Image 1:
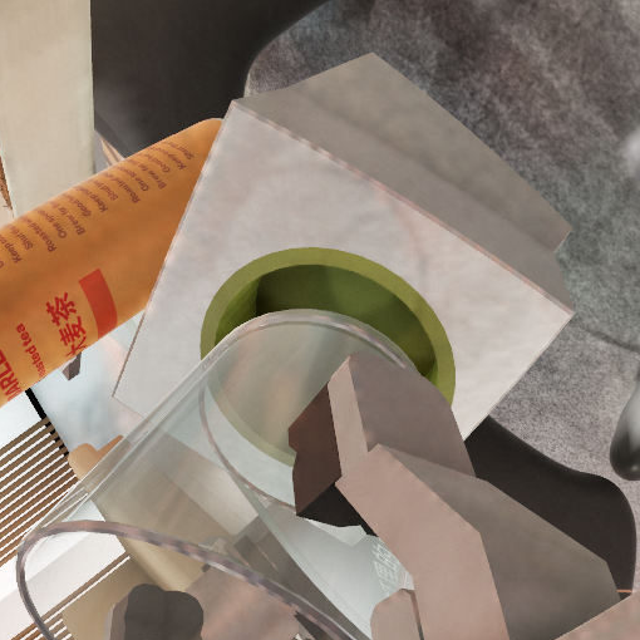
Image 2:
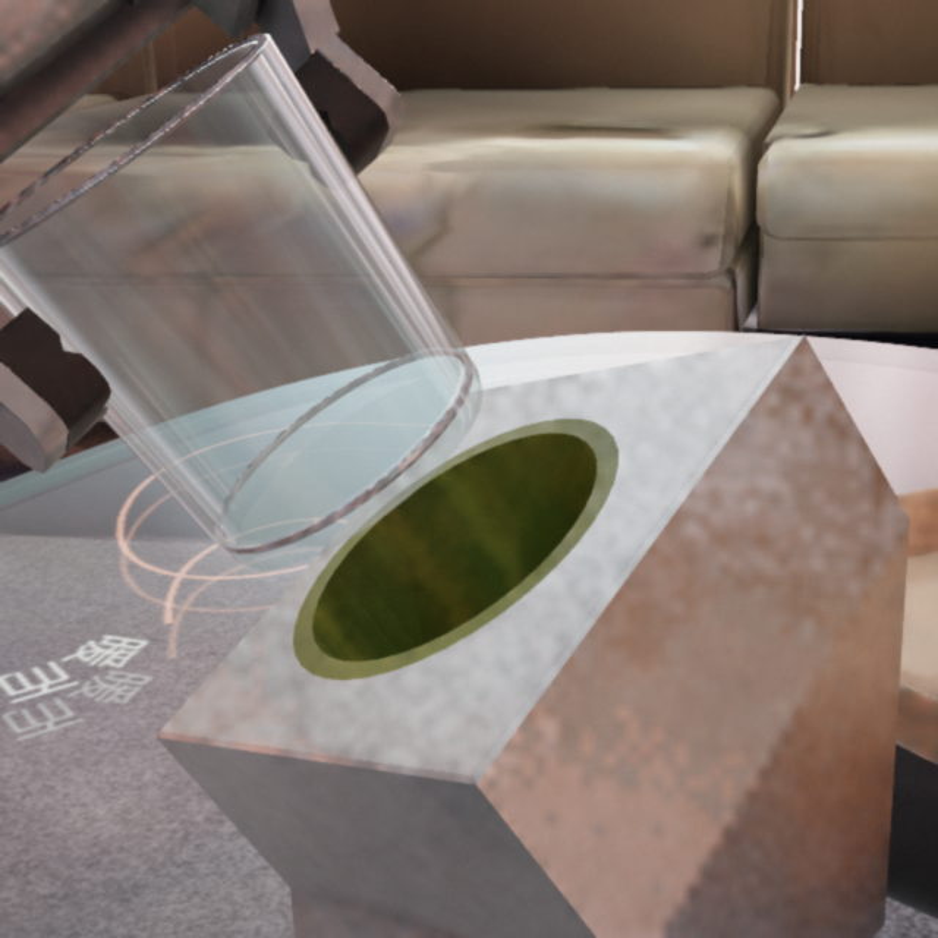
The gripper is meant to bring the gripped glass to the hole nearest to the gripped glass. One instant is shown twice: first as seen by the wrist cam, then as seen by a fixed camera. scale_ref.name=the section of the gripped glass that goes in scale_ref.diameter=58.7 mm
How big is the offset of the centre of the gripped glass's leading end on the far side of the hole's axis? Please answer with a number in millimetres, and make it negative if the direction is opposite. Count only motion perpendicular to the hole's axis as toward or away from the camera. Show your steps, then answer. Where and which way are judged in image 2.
Image 2: leading end at (356, 466), hole at (451, 541)
Image 1: leading end at (316, 415), hole at (321, 374)
Let g be the gap along the axis, d the offset away from image 2's camera, and s the offset to the right in image 2
s ≈ -5.8 mm
In image 2 it looks 20.9 mm out along the axis: 0.91 g + 0.4 d = 20.9
In image 1 it looks 3.2 mm across the axis (right is positive): 0.79 d - 0.62 s = 3.2
Solving: g = 23.2 mm, d = -0.5 mm
So: -0.5
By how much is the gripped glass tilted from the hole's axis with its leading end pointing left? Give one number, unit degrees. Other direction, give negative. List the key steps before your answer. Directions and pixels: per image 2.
Leading end at (356, 466)
50 mm back along its center line: (188, 243)
If it were straight, that would be at (189, 241)
The difference has a component of 1.8 px left
At about 5.96 px/mm, that's 1.8 / 5.96 = 0.3 mm
Its back end leans asin(0.3 / 50) = 0° that way
So: 0
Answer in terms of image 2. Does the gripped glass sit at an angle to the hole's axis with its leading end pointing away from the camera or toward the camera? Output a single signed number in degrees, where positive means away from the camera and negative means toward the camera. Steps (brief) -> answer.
Leading end at (356, 466)
50 mm back along its center line: (188, 243)
If it were straight, that would be at (189, 241)
The difference has a component of 0.4 px toward the camera
At about 0.95 px/mm, that's 0.4 / 0.95 = 0.4 mm
Its back end leans asin(0.4 / 50) = 0° that way
So: 0
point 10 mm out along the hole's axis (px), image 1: (311, 394)
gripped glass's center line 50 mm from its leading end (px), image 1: (237, 576)
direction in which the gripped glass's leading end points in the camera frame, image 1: [0.38, -0.44, 0.82]
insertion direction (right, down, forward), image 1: [0.38, -0.45, 0.81]
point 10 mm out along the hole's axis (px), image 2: (421, 501)
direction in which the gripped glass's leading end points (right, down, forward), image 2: [0.54, 0.75, 0.38]
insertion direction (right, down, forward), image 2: [0.54, 0.76, 0.37]
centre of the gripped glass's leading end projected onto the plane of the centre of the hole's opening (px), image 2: (426, 560)
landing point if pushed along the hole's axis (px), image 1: (339, 366)
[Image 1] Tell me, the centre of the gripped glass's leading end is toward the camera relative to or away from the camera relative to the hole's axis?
toward
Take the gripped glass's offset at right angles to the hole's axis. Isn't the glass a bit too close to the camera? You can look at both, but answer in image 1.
Yes
